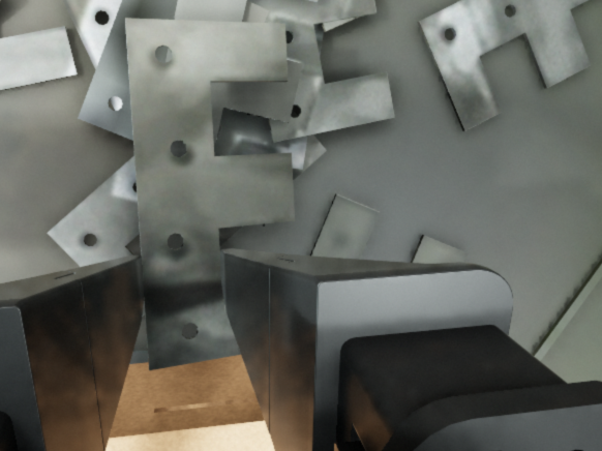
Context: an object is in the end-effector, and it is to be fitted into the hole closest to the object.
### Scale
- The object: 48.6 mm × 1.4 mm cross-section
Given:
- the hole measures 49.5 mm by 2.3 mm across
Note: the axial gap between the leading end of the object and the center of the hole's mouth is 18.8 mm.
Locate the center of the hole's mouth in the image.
[230, 402]

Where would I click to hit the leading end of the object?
[228, 355]

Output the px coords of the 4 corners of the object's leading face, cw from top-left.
[148, 368], [299, 342], [300, 343], [149, 370]

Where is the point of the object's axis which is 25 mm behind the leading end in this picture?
[223, 276]

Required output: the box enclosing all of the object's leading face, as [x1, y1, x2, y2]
[148, 342, 300, 370]

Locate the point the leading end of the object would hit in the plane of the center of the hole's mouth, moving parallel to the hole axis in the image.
[230, 413]

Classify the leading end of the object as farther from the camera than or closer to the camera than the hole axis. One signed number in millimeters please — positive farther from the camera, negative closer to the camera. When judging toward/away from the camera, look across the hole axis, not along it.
-5.9

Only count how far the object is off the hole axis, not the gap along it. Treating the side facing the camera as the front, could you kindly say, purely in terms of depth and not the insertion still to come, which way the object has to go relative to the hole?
Toward the back

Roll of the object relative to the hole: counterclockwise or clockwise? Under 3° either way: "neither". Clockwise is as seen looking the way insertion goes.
Counterclockwise

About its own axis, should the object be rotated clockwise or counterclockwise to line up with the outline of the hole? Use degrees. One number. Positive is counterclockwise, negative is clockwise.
-9

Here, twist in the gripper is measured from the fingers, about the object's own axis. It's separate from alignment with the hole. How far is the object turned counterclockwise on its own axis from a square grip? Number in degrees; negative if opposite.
9

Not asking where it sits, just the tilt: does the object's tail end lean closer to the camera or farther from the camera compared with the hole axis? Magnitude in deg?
2° farther

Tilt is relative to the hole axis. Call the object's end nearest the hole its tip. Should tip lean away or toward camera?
away

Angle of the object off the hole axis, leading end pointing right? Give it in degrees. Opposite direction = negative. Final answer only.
1

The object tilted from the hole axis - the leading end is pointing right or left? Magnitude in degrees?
1° right
